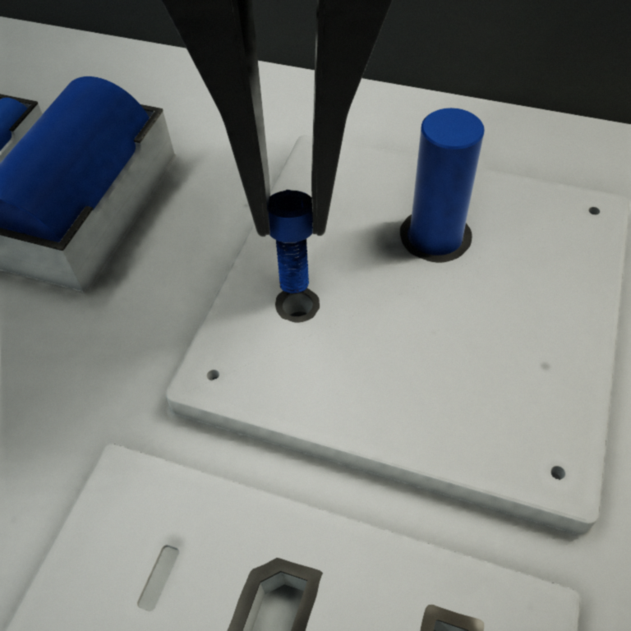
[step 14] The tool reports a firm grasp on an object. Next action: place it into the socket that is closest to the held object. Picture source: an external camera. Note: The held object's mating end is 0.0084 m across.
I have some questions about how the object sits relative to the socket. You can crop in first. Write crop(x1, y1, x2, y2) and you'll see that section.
crop(250, 160, 420, 330)
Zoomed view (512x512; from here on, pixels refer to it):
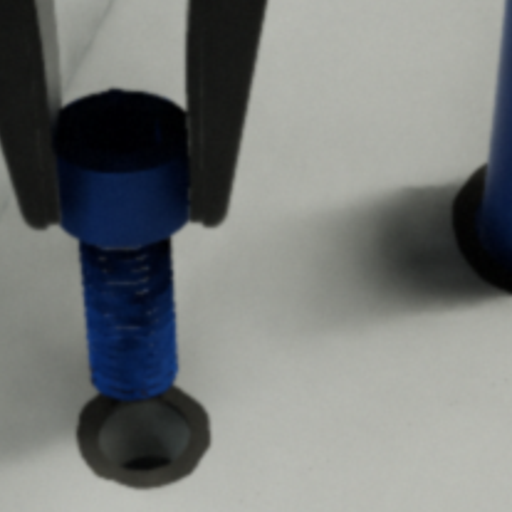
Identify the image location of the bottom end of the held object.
(134, 376)
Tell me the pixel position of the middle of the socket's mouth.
(143, 433)
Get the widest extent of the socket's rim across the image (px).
93 px
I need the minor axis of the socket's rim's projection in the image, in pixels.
74 px
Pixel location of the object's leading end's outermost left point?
(90, 379)
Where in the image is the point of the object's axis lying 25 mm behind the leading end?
(123, 159)
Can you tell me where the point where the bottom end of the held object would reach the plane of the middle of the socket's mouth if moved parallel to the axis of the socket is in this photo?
(136, 396)
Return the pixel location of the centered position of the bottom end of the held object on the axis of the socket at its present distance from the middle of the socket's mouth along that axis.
(141, 413)
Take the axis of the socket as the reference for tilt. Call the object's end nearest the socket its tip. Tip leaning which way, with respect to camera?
Toward the camera.
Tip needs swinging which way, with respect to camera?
Away from the camera.
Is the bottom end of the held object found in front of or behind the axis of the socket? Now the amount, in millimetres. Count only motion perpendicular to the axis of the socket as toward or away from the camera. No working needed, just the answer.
Behind, 4.4 mm
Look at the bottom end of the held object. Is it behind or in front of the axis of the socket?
Behind
